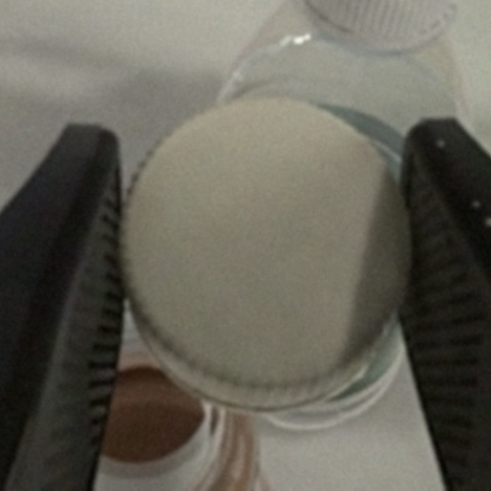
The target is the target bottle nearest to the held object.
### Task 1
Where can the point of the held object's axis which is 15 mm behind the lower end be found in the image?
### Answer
(264, 230)
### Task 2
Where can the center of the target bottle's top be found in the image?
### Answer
(138, 383)
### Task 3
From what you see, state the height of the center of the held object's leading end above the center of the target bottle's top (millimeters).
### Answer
36.0 mm
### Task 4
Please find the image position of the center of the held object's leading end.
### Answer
(260, 269)
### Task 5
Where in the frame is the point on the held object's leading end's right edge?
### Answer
(395, 274)
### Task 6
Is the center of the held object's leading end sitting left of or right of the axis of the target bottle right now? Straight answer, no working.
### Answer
right
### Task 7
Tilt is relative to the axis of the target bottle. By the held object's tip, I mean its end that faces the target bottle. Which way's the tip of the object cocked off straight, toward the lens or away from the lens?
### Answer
Away
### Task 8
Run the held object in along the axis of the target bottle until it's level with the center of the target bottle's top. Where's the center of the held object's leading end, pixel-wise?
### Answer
(243, 387)
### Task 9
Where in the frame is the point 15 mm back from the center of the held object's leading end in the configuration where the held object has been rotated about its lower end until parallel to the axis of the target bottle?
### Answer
(269, 203)
